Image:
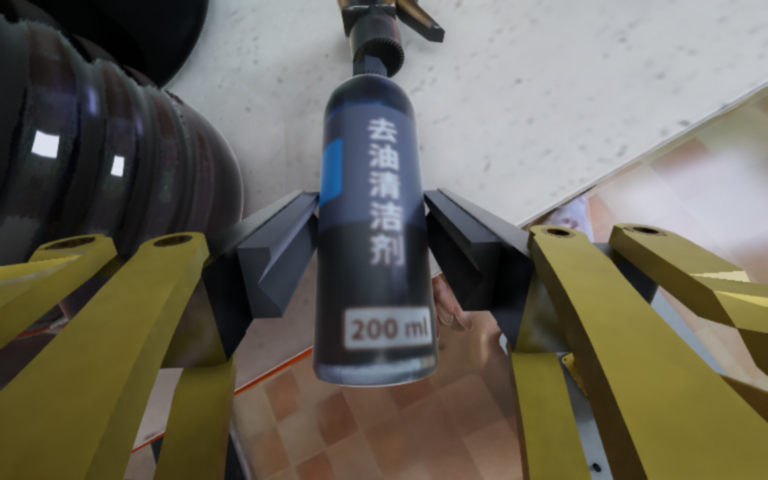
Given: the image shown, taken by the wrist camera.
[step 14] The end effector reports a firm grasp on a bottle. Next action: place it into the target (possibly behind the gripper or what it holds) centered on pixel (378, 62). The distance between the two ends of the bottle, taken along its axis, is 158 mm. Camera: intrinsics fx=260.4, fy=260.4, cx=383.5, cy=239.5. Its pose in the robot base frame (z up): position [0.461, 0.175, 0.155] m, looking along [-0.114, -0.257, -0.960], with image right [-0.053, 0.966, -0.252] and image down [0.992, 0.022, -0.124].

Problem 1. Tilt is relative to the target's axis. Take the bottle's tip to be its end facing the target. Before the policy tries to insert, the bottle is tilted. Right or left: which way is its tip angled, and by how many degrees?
Right, 5 degrees
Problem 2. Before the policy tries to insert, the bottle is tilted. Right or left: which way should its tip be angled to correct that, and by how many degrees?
Left, 5 degrees
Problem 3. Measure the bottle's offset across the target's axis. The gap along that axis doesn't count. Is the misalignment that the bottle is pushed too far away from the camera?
Yes
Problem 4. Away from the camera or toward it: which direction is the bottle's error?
Away from the camera.
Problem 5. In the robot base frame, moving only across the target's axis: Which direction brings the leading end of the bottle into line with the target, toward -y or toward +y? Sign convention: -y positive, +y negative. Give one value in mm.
-6.7
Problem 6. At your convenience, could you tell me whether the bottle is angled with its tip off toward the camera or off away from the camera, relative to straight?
Away
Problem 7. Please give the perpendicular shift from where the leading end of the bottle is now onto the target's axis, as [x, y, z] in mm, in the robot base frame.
[-1.4, 6.7, 1.2]
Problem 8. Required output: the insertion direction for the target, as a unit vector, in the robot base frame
[-0.98, -0.20, 0.00]
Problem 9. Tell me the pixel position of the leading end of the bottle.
[368, 72]
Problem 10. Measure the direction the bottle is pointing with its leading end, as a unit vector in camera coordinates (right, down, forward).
[-0.04, -0.95, 0.31]
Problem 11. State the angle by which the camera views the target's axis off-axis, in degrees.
47°
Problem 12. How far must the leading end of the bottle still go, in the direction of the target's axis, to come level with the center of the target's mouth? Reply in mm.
3.2 mm
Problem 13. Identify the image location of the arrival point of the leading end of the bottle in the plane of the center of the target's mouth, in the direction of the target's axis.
[368, 67]
